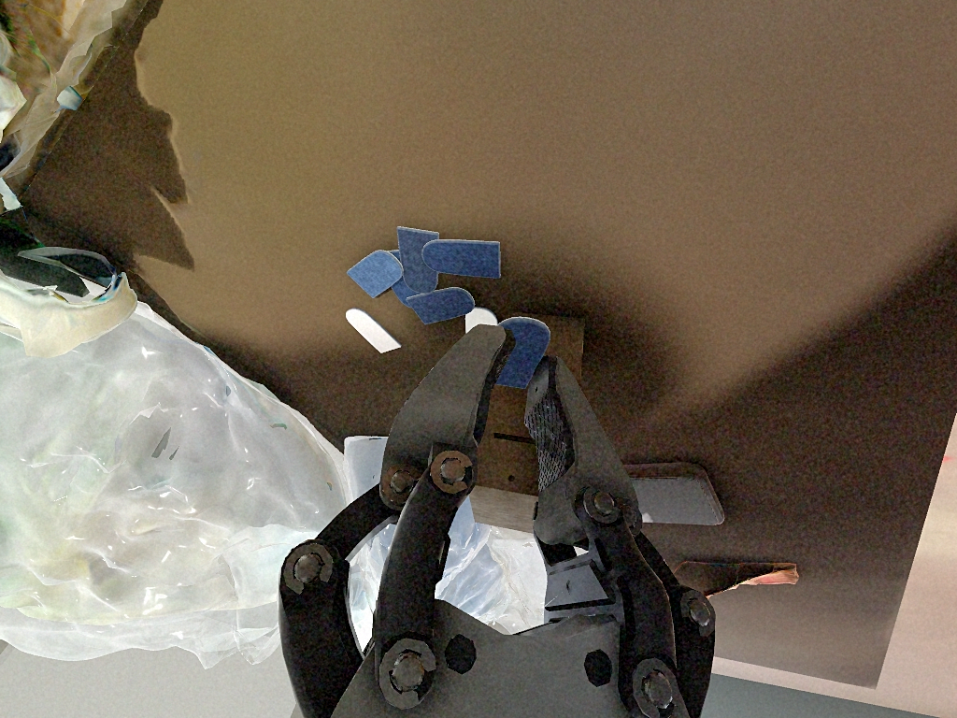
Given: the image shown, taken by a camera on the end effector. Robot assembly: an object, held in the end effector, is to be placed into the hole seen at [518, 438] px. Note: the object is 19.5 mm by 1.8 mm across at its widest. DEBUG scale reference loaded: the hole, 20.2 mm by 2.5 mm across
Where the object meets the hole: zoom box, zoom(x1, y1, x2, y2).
zoom(390, 320, 580, 510)
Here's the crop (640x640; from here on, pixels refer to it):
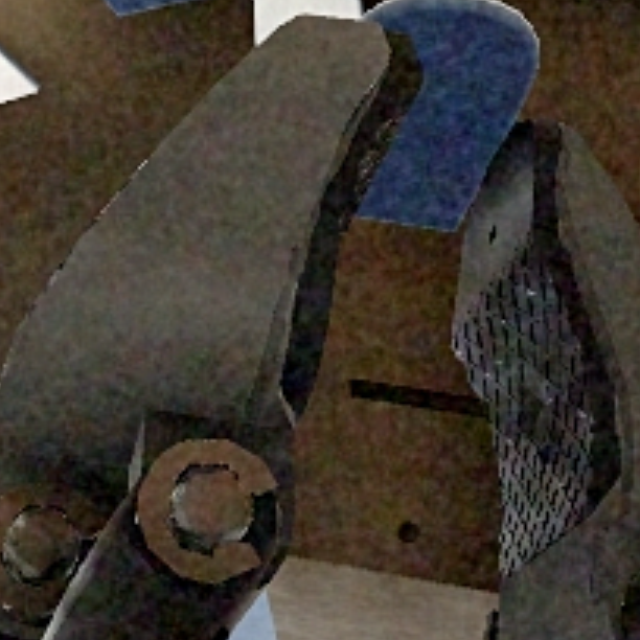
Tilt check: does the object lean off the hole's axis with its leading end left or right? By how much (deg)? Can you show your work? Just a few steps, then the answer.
Leading end at [368, 213]
30 mm back along its center line: [446, 47]
If it were straight, that would be at [359, 17]
The difference has a component of 86.5 px right
At about 11.03 px/mm, that's 86.5 / 11.03 = 7.8 mm
Its tail end leans asin(7.8 / 30) = 15° that way, so its leading end points left
Answer: left, 15°
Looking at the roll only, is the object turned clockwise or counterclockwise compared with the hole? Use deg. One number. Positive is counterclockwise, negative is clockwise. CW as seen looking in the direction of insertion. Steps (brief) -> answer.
Across its leading end, its midline runs from [280, 199] to [455, 226]
Matched to the hole, that would run from [282, 187] to [454, 238]
So it's rolled about 9° counterclockwise
Answer: 9
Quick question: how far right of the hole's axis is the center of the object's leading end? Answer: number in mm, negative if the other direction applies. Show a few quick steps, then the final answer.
Leading end at [368, 213], hole at [431, 399]
Gap along the axis ≈ 25.9 mm
Pushed straight in, it lands at [374, 339]
Its miss has a component of 55.3 px left
Scale that way ≈ 8.33 px/mm
Offset = 55.3 / 8.33 = 6.6 mm
Answer: -6.6
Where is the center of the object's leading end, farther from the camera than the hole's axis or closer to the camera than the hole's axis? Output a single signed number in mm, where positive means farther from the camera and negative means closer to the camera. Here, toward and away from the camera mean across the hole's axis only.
8.4
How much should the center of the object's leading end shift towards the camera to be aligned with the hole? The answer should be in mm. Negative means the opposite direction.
8.4
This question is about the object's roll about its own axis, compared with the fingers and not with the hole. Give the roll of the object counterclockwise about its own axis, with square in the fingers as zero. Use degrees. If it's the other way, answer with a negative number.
1
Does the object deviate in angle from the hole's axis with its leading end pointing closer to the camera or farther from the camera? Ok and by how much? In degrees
farther, 6°
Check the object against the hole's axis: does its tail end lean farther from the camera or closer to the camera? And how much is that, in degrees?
closer, 6°
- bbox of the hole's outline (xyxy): [345, 377, 518, 422]
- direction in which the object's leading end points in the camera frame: [-0.19, 0.55, 0.81]
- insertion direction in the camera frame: [0.07, 0.64, 0.76]
